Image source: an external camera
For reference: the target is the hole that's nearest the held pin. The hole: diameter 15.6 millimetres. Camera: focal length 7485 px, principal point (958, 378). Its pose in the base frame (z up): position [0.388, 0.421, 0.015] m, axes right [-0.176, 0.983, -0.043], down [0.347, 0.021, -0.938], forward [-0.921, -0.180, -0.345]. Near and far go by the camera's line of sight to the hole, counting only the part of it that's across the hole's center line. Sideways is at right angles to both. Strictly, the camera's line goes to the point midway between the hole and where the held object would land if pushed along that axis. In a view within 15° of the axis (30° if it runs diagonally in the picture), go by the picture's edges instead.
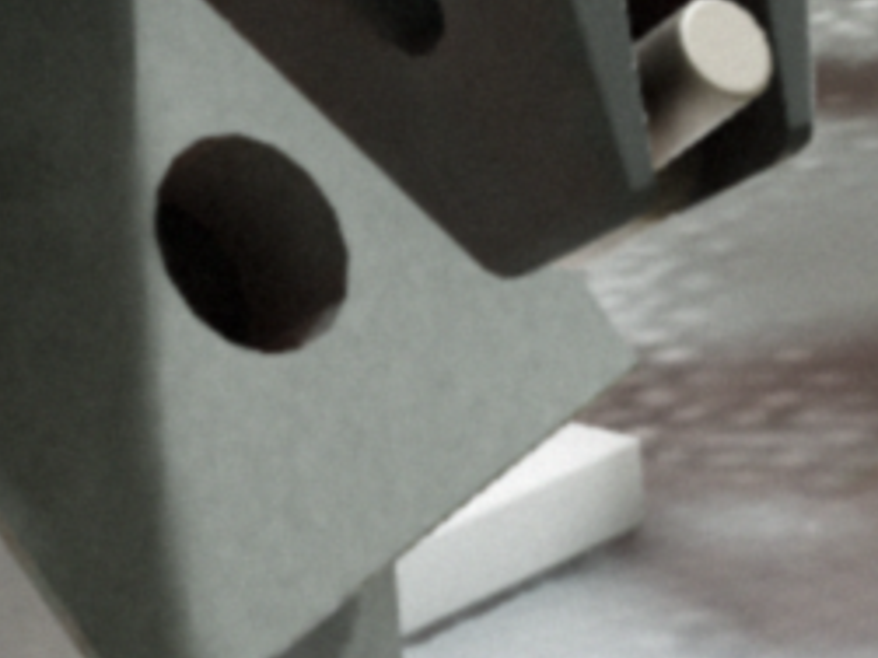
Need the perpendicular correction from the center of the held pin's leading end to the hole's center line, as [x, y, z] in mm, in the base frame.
[-6.6, -0.4, 5.9]
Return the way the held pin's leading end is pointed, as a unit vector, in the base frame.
[-0.40, -0.70, -0.59]
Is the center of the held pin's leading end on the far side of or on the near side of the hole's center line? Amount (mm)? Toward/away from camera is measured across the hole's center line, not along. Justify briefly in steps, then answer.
Leading end at (549, 179), hole at (252, 243)
Gap along the axis ≈ 35.0 mm
Pushed straight in, it lands at (238, 360)
Its miss has a component of 71.9 px to the near side
Scale that way ≈ 11.36 px/mm
Offset = 71.9 / 11.36 = 6.3 mm
Answer: Near side, 6.3 mm
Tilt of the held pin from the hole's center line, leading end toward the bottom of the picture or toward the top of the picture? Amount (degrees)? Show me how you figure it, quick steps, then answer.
Leading end at (549, 179)
10 mm back along its center line: (638, 112)
If it were straight, that would be at (644, 124)
The difference has a component of 12.7 px toward the top of the picture
At about 16.05 px/mm, that's 12.7 / 16.05 = 0.8 mm
Its rear end leans asin(0.8 / 10) = 5° that way, so its leading end points toward the bottom of the picture
Answer: Down, 5°
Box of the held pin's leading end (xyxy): [464, 88, 632, 271]
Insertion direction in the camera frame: [-0.63, 0.33, 0.70]
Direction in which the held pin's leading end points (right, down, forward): [-0.59, 0.40, 0.70]
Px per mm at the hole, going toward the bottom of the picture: 14.9
